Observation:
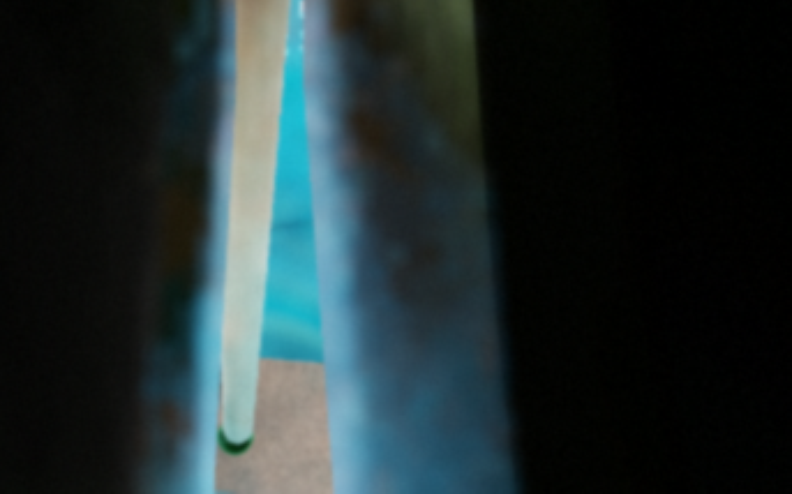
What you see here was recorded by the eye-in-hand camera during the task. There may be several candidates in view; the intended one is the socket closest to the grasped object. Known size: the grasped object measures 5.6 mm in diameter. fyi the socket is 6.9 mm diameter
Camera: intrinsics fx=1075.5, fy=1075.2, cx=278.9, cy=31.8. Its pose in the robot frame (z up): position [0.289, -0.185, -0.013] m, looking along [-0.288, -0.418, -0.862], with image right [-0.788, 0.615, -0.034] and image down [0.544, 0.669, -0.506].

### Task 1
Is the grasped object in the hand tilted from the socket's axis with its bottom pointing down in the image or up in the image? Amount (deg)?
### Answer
Down, 1°

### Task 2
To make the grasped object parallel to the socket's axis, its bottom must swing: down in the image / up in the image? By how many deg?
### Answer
Up, 1°

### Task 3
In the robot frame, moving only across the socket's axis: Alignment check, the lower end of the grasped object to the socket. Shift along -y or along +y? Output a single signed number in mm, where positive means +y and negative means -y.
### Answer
-4.6

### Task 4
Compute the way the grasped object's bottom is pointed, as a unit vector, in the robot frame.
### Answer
[0.07, -0.03, -1.00]

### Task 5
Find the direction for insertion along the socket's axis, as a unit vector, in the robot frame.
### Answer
[0.00, 0.00, -1.00]

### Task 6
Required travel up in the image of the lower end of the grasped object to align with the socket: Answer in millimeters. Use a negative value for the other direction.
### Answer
3.8

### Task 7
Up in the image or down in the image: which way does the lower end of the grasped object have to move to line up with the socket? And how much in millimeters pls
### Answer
Up, 3.8 mm

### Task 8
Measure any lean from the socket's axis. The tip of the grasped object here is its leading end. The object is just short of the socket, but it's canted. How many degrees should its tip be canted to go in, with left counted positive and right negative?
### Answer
-4°

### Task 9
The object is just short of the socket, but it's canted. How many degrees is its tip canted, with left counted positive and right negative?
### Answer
+4°

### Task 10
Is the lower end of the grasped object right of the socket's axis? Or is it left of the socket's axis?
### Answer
Right

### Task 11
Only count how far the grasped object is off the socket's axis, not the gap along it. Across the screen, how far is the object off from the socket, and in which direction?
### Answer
2.6 mm to the right

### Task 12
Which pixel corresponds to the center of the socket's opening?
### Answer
(235, 436)

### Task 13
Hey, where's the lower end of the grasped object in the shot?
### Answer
(237, 429)

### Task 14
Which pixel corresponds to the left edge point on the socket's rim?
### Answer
(219, 436)

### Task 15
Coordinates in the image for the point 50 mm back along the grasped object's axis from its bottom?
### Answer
(240, 361)

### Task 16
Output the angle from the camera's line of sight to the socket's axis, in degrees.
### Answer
11°

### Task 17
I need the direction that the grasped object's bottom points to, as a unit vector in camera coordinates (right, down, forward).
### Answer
[-0.04, 0.52, 0.85]

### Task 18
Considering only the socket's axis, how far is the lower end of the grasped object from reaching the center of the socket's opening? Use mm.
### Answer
Can't tell exactly from nearly end-on: roughly 20 to 46 mm. A side view would help.

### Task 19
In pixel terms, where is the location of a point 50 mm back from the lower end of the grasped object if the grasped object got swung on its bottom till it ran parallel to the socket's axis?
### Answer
(215, 367)
